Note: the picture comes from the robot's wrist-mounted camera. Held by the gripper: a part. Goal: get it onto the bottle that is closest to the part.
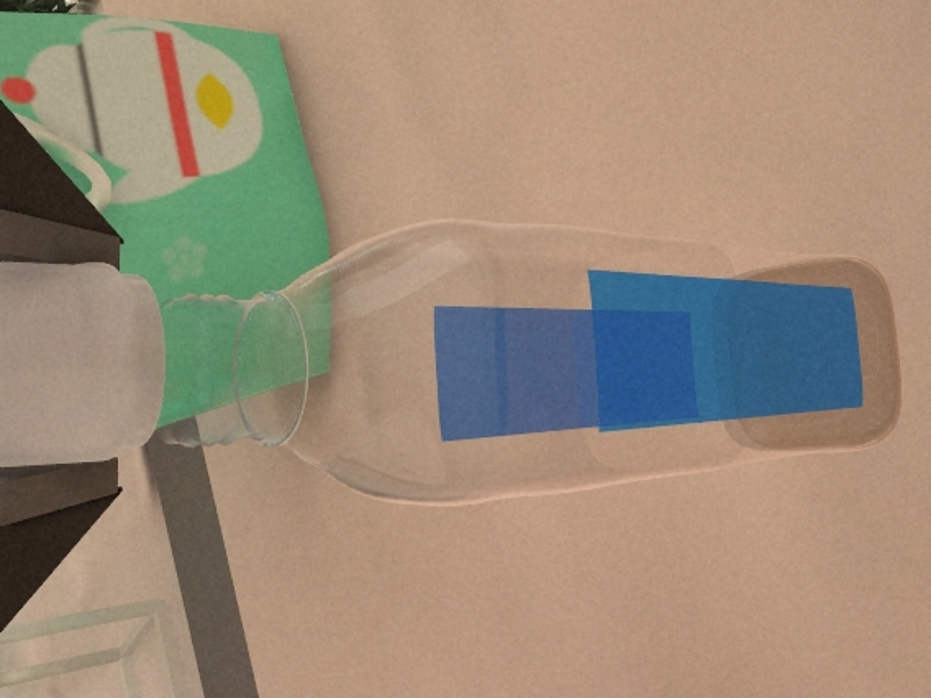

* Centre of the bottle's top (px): (180, 370)
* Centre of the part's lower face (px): (136, 361)
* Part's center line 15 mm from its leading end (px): (37, 362)
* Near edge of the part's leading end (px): (166, 360)
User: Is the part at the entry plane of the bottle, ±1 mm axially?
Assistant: No
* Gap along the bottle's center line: 7.6 mm
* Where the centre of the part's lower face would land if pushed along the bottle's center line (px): (181, 360)
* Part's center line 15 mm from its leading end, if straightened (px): (37, 362)
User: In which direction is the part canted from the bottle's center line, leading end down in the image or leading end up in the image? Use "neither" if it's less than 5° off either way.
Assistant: neither
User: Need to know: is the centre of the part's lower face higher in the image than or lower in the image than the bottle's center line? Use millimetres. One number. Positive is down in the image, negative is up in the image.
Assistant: -1.8
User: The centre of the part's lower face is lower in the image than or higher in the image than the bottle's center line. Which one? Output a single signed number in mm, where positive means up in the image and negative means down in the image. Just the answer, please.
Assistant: +1.8
